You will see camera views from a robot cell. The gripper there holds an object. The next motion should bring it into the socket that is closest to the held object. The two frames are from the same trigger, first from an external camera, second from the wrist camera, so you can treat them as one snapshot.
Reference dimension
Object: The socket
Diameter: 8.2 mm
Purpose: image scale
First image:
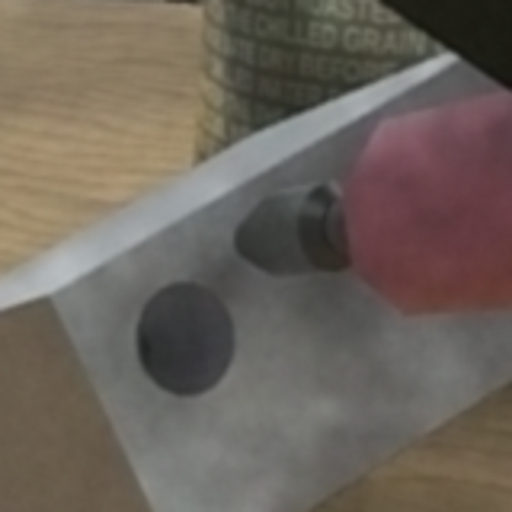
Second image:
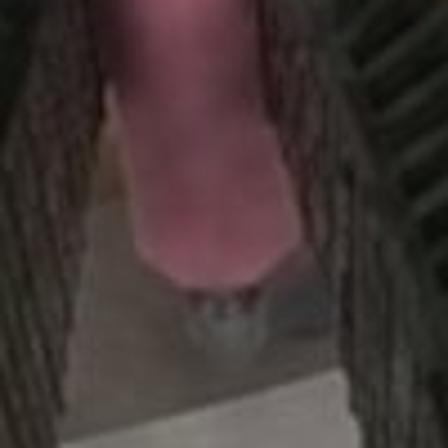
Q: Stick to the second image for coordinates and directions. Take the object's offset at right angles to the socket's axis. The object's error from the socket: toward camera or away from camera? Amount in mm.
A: Toward camera, 5.9 mm.
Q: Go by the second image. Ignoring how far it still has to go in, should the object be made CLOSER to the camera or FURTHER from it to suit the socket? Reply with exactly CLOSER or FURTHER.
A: FURTHER
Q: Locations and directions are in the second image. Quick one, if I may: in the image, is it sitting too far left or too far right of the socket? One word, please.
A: left
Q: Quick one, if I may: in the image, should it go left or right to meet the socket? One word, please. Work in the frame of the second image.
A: right
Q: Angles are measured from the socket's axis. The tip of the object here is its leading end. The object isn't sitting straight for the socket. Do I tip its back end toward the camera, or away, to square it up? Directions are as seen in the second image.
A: Toward
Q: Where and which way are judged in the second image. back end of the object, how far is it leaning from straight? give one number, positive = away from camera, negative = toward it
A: +5.1°
